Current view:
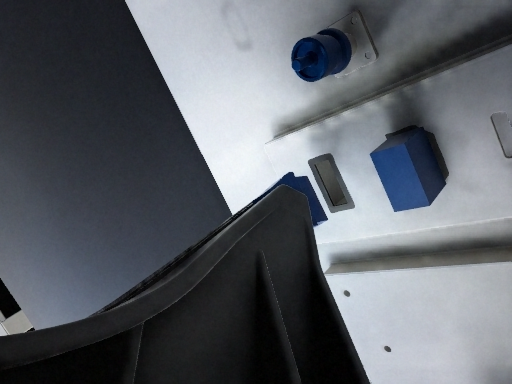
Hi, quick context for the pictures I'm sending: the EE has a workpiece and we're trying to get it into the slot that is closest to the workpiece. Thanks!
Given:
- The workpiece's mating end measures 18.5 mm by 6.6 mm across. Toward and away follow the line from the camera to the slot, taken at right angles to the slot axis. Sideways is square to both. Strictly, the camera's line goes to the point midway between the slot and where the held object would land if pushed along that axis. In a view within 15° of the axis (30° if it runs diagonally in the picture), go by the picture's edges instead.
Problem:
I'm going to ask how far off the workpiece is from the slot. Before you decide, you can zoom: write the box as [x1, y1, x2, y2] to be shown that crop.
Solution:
[270, 130, 380, 240]
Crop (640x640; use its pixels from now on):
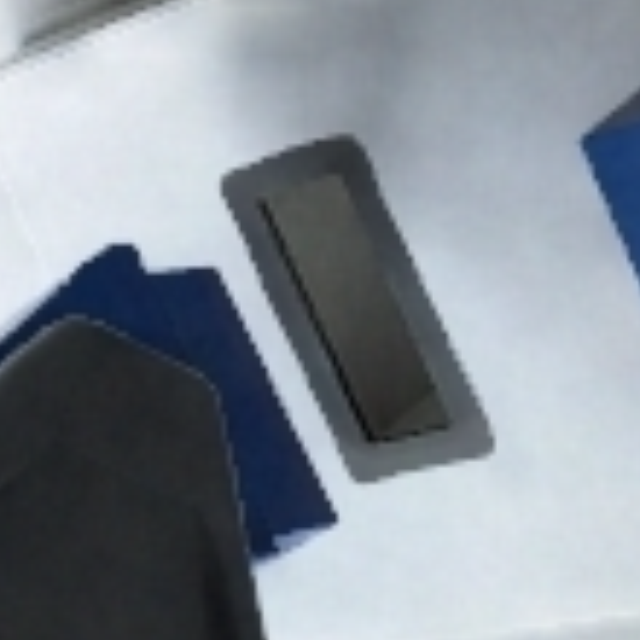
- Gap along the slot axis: 14.8 mm
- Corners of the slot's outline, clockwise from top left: (253, 198), (339, 170), (455, 428), (367, 447)
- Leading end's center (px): (240, 415)
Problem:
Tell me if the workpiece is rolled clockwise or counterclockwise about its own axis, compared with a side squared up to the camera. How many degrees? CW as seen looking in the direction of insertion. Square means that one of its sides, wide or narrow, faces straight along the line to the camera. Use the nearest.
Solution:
Counterclockwise, 19 deg
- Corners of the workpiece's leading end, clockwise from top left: (146, 313), (216, 265), (340, 522), (265, 565)
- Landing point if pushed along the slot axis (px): (352, 322)
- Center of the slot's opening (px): (353, 312)
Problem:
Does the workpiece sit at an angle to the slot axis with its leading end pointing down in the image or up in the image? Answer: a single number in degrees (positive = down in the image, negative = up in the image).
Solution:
17
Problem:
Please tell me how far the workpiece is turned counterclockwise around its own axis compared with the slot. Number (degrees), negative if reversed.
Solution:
16
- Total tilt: 20 deg
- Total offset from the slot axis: 0.8 mm
